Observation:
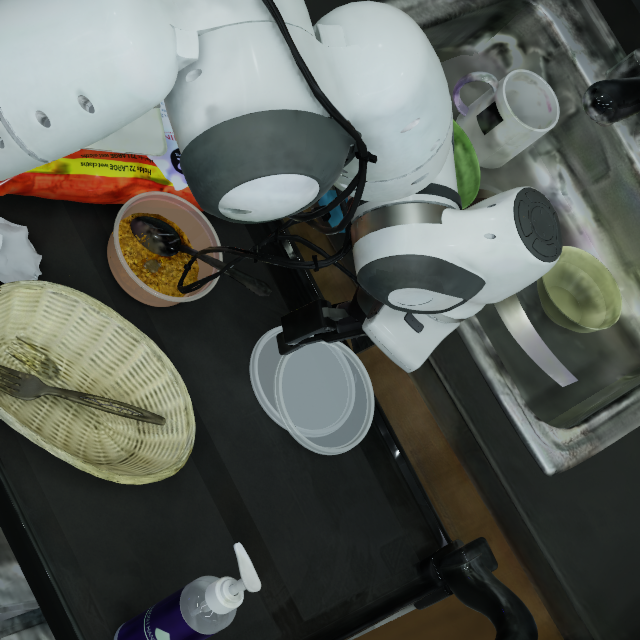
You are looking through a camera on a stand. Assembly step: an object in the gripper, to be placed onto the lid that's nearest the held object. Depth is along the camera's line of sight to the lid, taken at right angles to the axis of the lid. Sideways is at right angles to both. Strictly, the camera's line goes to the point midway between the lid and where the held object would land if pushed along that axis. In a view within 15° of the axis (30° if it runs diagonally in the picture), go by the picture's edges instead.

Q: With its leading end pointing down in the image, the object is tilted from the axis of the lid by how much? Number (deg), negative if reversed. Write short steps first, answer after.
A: Leading end at (322, 395)
10 mm back along its center line: (328, 393)
If it were straight, that would be at (328, 391)
The difference has a component of 1.7 px down in the image
At about 1.01 px/mm, that's 1.7 / 1.01 = 1.7 mm
Its rear end leans asin(1.7 / 10) = 10° that way, so its leading end points up in the image
Answer: -10

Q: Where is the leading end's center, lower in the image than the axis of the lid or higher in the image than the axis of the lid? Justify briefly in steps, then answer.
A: Leading end at (322, 395), lid at (305, 378)
Gap along the axis ≈ 11.4 mm
Pushed straight on, it lands at (317, 399)
Its miss has a component of 24.1 px down in the image
Scale that way ≈ 1.0 px/mm
Offset = 24.1 / 1.0 = 24.1 mm
Answer: lower

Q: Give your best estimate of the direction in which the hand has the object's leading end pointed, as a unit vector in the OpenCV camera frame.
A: [-0.59, 0.24, 0.77]

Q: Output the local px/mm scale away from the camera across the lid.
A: 0.8
